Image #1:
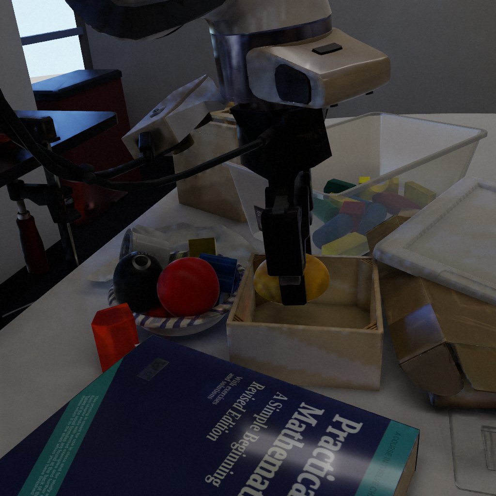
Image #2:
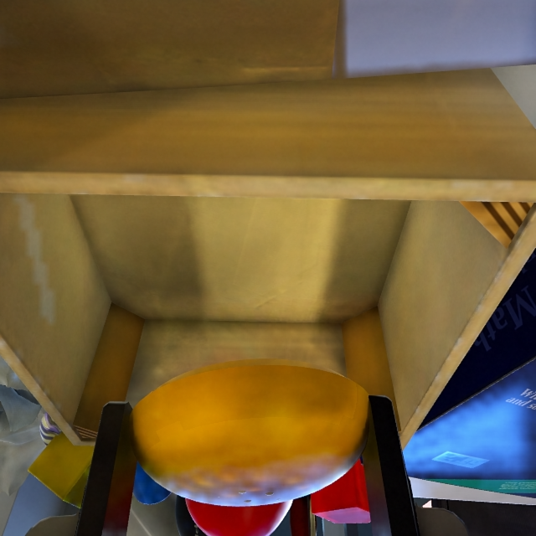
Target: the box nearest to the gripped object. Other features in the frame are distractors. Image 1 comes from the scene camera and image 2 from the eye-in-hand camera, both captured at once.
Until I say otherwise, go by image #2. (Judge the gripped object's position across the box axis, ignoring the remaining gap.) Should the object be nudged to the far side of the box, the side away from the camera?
No
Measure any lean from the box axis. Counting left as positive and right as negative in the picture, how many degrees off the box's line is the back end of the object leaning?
-5°
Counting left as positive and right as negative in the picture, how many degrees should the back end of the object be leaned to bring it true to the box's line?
5°
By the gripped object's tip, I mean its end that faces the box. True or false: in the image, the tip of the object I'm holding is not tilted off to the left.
False
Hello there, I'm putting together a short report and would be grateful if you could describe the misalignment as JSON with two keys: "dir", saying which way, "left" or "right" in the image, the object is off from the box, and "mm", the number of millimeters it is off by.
{"dir": "right", "mm": 7}
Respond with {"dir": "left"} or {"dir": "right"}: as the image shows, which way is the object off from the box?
{"dir": "right"}
